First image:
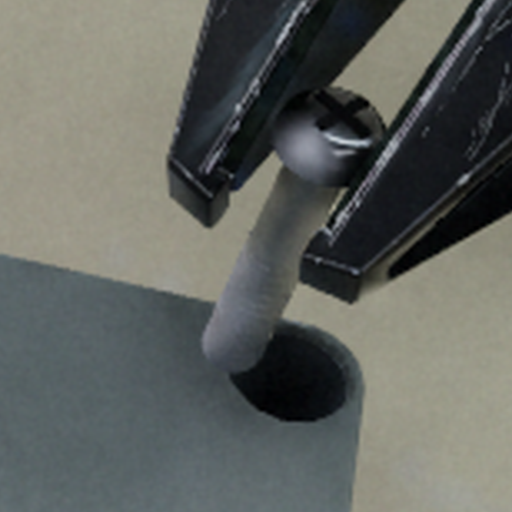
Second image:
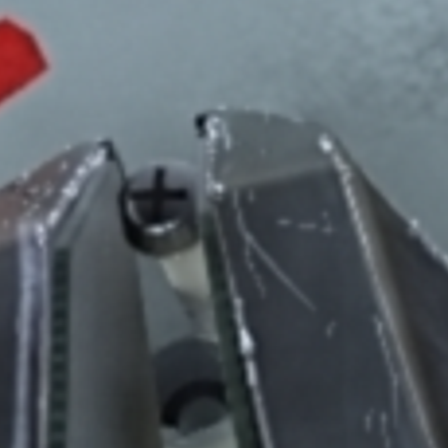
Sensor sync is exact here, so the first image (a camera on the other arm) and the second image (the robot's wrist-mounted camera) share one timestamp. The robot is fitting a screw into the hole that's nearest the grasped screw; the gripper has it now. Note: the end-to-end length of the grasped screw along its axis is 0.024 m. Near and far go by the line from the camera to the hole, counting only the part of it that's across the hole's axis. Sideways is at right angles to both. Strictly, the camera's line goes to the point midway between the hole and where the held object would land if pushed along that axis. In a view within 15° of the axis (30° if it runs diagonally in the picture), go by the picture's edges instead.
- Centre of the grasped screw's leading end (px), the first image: (227, 354)
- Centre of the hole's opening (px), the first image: (290, 372)
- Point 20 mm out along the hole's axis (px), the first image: (368, 177)
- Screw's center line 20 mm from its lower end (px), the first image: (321, 157)
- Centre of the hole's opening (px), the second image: (189, 382)
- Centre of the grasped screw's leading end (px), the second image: (219, 321)
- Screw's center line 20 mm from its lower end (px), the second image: (170, 219)
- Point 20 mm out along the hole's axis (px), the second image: (149, 277)
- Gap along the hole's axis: 2.4 mm
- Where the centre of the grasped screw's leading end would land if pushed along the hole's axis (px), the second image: (223, 333)
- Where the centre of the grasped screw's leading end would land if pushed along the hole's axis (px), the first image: (219, 376)
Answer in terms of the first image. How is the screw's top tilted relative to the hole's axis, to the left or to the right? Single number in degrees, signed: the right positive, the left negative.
3.6
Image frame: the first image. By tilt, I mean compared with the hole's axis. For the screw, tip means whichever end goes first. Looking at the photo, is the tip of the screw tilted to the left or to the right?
To the left.
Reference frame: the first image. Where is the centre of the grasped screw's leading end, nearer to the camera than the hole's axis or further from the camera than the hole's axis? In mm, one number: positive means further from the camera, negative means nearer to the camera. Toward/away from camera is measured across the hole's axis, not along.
-2.5
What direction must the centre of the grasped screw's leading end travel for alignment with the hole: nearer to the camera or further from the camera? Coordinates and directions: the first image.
Further
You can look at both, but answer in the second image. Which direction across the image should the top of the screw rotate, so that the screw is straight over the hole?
Right
